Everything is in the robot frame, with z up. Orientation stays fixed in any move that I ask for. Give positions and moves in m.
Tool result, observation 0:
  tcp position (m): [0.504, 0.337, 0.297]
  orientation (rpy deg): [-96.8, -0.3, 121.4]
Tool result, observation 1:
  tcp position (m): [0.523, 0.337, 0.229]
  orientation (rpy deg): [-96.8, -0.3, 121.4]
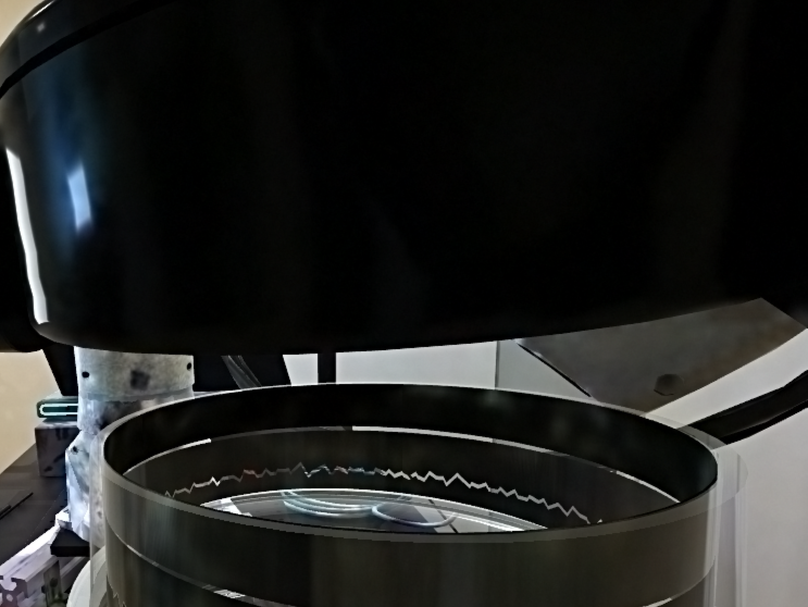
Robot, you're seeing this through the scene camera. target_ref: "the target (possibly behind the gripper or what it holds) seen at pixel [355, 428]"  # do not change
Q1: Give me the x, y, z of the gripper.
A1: [0.523, 0.337, 0.229]
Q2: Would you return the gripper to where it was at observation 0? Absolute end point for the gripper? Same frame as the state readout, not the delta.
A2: [0.504, 0.337, 0.297]
